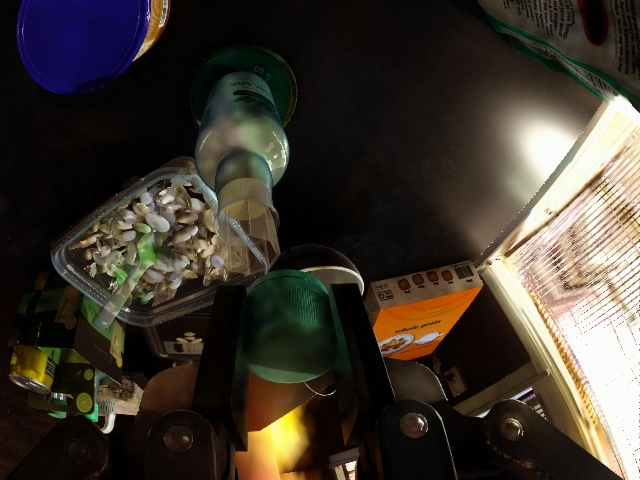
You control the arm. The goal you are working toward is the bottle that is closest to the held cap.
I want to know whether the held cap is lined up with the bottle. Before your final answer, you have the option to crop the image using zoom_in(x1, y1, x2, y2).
zoom_in(170, 200, 380, 410)
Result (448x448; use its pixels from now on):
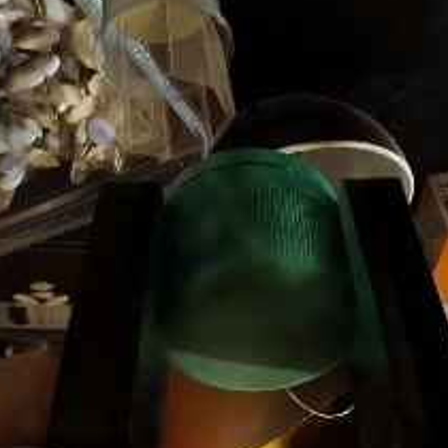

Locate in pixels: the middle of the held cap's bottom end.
(250, 218)

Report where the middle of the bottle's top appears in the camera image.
(170, 118)

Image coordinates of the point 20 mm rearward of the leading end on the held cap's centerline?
(255, 332)

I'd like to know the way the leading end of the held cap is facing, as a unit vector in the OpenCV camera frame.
[-0.11, -0.51, 0.86]

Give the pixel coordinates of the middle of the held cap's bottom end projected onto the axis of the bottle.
(182, 221)

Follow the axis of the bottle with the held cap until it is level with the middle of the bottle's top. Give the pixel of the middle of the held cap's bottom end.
(230, 118)

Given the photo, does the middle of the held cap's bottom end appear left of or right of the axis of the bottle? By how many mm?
Right, 9.4 mm

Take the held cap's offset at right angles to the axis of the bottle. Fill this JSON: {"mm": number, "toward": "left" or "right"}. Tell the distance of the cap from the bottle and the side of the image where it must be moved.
{"mm": 9.4, "toward": "left"}

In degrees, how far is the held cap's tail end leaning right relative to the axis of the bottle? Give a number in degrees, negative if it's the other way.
-7.3

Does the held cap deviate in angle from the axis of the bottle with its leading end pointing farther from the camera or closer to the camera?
Farther

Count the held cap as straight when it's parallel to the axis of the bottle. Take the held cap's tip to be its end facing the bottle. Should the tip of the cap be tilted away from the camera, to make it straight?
No
